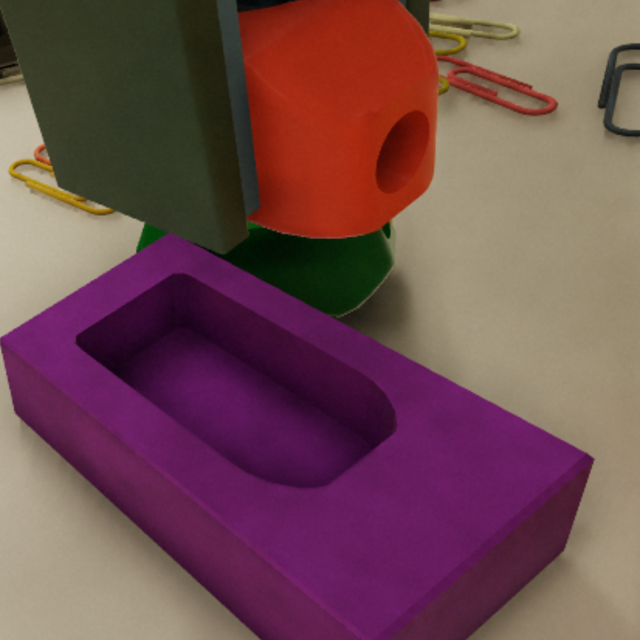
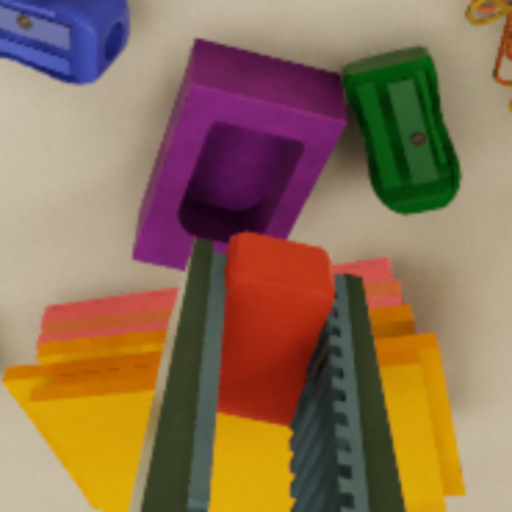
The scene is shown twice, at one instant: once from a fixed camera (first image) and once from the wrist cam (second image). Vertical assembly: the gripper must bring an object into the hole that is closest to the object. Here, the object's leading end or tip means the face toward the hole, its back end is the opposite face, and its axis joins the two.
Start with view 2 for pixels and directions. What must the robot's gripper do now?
Swing the object's back end 3.4° away from the camera, pivoting on its leading end. Twist it 2.8° clockwise, as seen from its back end. Shift the object 5 mm left. Then push it straight in.
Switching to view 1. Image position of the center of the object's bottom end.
(246, 161)
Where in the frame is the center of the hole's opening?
(228, 371)
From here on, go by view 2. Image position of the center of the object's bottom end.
(259, 300)
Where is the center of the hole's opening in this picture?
(235, 189)
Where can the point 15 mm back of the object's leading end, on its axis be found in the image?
(258, 369)
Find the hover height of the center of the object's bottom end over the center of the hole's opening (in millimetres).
29 mm
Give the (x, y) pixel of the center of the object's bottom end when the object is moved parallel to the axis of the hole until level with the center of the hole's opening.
(258, 190)
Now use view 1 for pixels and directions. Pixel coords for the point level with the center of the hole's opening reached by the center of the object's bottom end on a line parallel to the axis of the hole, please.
(247, 347)
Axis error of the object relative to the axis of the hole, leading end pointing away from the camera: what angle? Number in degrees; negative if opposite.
-0.4
